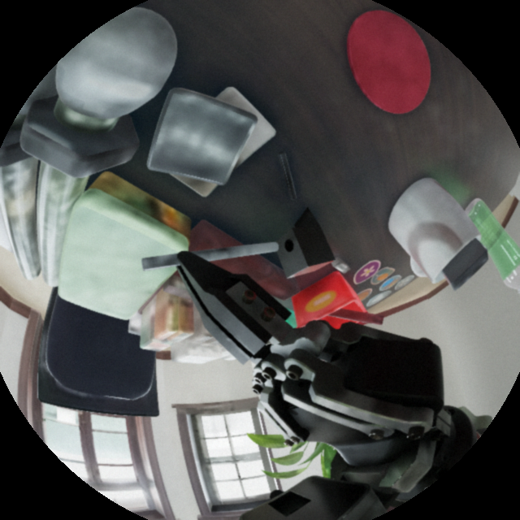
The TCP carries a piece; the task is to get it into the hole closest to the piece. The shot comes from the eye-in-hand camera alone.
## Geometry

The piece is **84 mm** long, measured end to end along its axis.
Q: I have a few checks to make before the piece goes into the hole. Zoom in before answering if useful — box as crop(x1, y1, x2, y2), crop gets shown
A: crop(220, 200, 320, 300)
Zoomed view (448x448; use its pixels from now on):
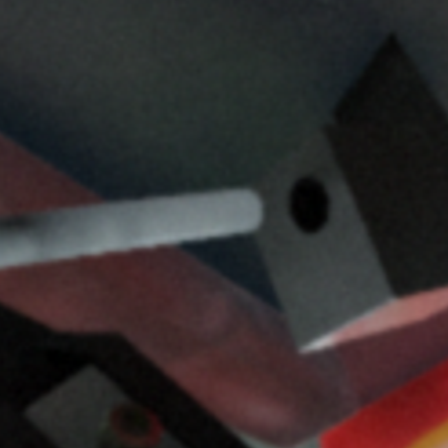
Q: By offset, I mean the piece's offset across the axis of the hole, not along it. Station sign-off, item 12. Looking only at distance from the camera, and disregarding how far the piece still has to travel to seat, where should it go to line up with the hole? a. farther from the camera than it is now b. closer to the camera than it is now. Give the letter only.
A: b
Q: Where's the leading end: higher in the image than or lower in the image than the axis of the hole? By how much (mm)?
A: Higher, 0.4 mm
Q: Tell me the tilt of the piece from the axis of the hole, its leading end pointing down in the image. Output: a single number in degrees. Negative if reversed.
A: 0
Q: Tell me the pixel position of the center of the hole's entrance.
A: [308, 205]
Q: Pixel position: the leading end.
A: [250, 209]
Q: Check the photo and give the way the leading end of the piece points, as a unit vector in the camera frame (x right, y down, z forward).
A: [0.81, -0.13, 0.58]
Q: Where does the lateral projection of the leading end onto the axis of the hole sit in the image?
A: [267, 210]
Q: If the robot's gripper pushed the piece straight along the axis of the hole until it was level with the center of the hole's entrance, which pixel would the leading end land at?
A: [291, 204]
